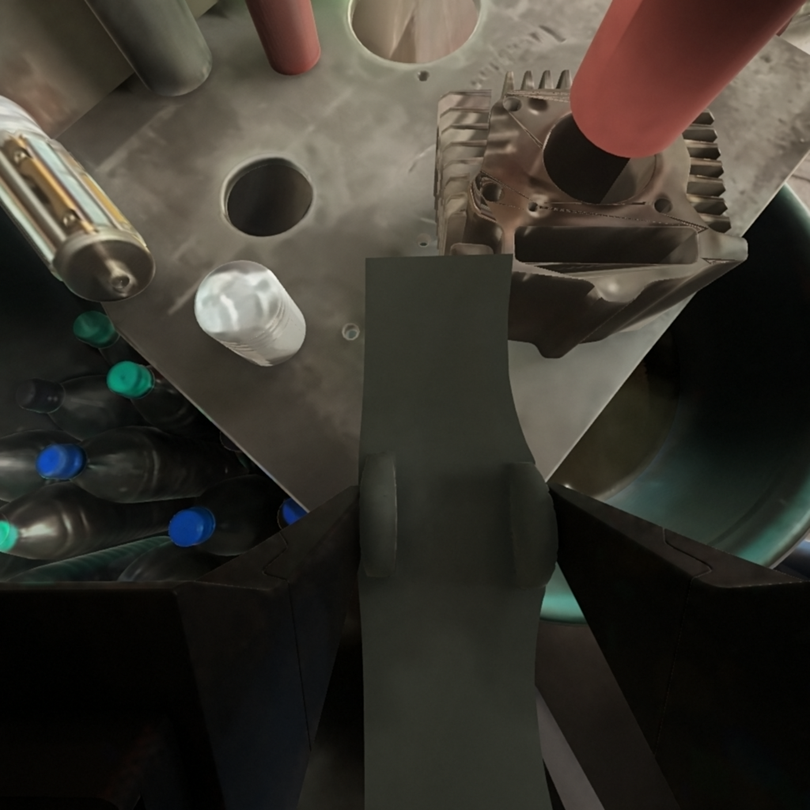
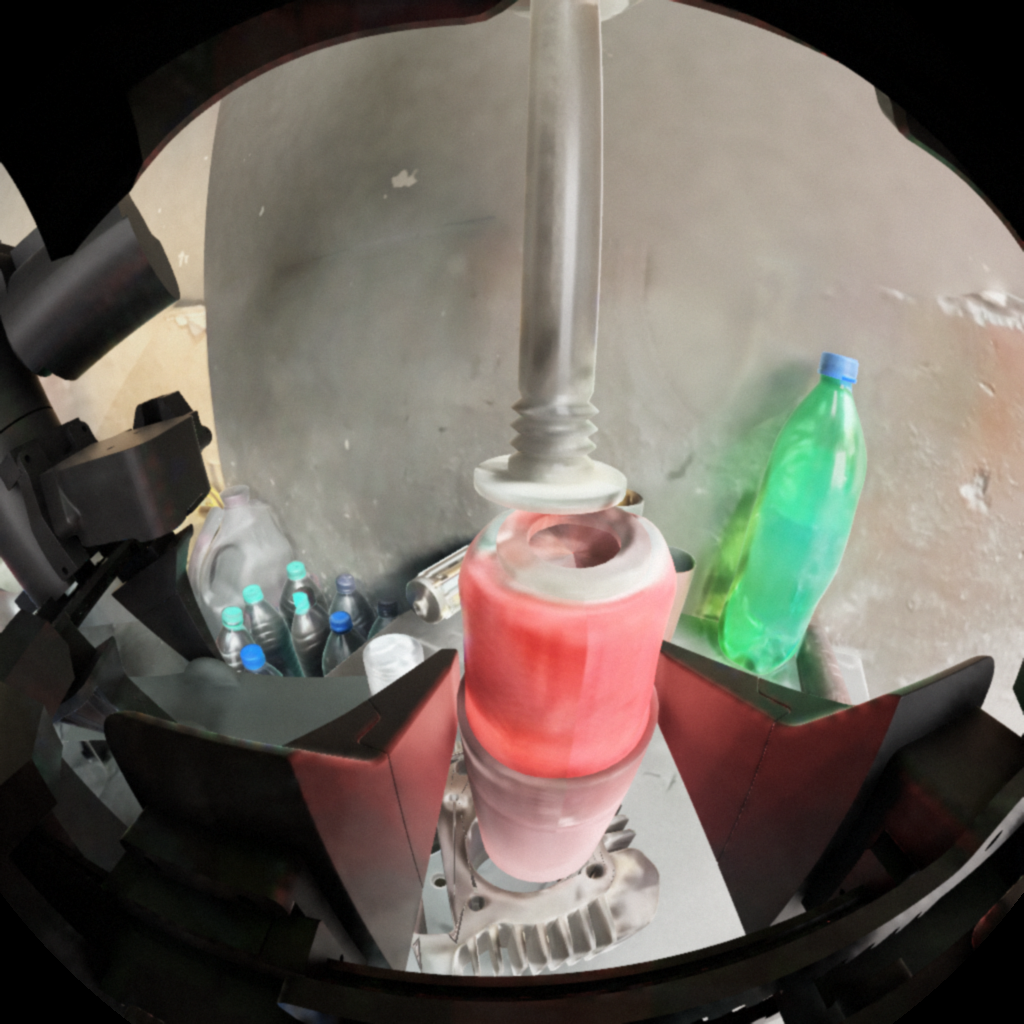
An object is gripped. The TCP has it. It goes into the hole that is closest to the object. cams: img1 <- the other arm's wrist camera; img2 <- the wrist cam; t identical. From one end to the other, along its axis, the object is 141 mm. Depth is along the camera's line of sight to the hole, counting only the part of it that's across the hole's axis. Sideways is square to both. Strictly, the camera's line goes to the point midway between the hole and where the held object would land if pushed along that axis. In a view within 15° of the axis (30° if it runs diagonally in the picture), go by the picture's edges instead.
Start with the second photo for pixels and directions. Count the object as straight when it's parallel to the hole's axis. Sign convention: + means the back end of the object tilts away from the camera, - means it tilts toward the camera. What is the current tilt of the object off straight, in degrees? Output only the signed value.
-6
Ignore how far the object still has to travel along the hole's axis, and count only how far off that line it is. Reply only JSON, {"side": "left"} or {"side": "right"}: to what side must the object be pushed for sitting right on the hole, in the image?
{"side": "left"}
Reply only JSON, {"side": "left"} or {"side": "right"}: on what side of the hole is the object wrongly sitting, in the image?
{"side": "right"}
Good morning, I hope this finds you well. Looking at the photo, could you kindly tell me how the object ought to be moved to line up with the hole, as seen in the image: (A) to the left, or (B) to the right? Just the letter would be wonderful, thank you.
A
